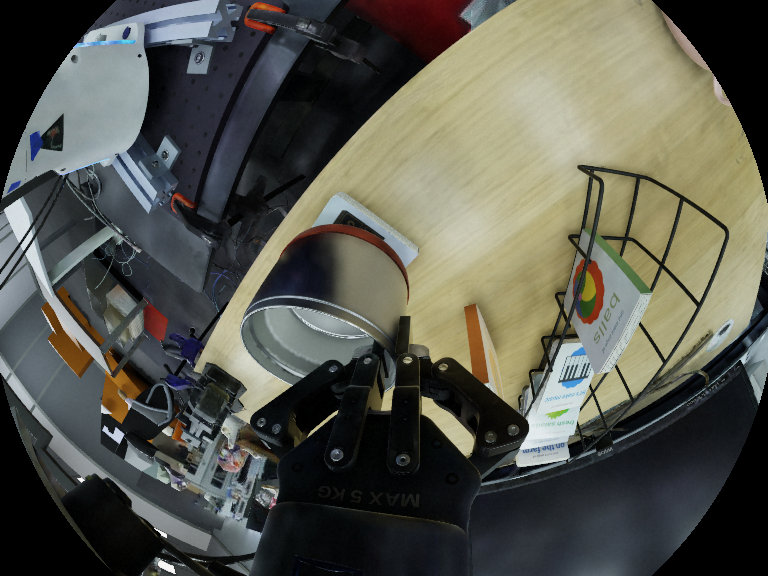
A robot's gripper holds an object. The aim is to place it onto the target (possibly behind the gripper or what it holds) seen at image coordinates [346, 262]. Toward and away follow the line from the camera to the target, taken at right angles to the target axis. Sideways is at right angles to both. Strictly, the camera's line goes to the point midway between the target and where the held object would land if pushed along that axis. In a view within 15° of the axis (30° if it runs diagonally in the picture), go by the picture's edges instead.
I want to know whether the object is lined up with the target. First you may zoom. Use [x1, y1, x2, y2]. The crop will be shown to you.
[170, 160, 490, 480]
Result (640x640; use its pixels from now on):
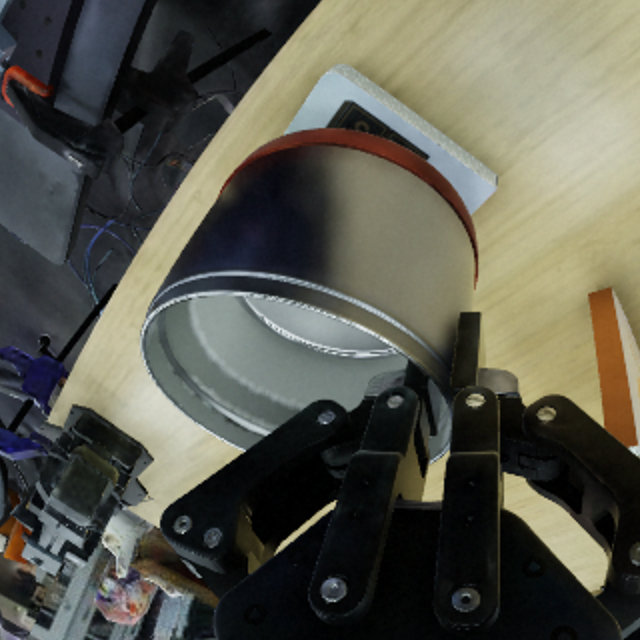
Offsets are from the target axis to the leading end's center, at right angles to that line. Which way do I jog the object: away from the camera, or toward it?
toward
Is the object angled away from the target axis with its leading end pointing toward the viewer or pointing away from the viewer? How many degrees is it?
6° toward
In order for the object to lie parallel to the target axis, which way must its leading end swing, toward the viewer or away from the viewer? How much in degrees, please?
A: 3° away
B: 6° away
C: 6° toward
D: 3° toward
B
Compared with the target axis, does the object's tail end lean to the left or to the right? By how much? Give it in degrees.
3° right
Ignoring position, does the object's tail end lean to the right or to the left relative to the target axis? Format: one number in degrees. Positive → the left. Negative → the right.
-3
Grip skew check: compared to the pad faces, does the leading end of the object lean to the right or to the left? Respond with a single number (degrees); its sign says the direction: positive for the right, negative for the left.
3
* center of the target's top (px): (352, 204)
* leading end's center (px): (347, 238)
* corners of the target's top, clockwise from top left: (328, 63), (498, 189), (373, 313), (231, 218)
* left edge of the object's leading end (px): (230, 188)
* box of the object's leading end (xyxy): [229, 125, 476, 321]
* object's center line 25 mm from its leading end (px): (333, 279)
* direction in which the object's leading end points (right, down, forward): [0.13, -0.68, 0.72]
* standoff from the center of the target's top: 19.5 mm
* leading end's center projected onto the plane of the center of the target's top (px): (358, 215)
